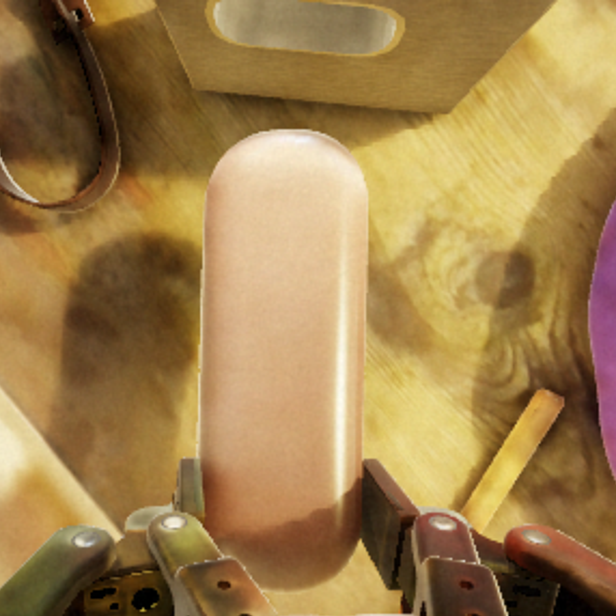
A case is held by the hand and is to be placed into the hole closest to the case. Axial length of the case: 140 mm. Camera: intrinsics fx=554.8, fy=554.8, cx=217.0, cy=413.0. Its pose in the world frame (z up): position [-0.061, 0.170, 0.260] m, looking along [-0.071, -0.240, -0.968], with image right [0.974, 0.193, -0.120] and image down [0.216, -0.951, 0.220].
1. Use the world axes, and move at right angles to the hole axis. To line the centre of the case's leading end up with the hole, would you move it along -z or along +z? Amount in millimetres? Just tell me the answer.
1.9 mm -z

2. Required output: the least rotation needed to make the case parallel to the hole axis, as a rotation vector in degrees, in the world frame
[14, 1, -7]

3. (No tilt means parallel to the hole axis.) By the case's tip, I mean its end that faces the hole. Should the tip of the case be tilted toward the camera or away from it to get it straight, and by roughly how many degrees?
Toward the camera, 14.8°

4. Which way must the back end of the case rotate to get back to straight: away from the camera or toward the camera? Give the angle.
Away from the camera, 14.8°

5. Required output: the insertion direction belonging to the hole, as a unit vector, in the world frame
[-0.07, 1.00, 0.00]
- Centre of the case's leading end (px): (286, 140)
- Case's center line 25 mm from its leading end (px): (284, 219)
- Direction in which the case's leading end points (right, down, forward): [0.03, -1.00, 0.03]
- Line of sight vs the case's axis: 62.3°
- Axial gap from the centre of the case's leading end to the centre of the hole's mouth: 32.3 mm
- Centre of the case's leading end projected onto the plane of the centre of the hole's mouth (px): (302, 25)
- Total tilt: 16.1°
